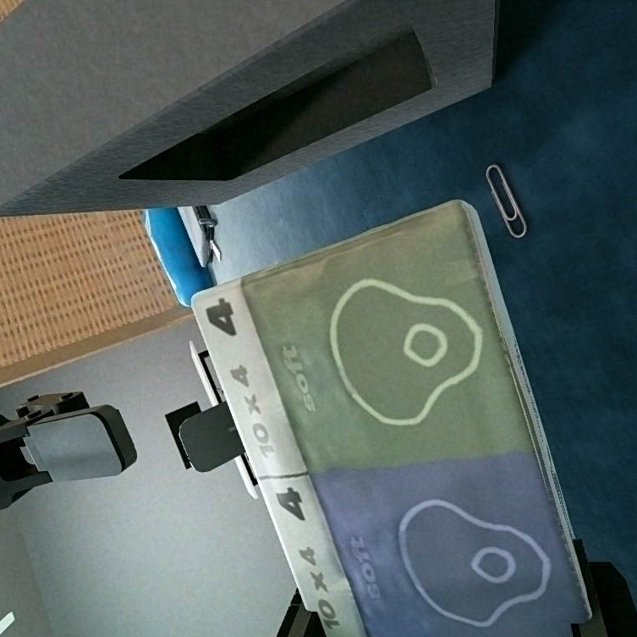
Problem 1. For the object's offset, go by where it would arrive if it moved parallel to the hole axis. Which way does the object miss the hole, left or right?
right

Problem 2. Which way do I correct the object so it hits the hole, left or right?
left

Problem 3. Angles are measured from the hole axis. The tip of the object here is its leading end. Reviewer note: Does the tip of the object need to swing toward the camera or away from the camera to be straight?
The tip needs to swing 3° toward the camera.

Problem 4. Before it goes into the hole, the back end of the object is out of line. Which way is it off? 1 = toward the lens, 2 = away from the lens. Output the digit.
1

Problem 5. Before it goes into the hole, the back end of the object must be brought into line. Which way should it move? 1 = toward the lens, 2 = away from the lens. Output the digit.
2
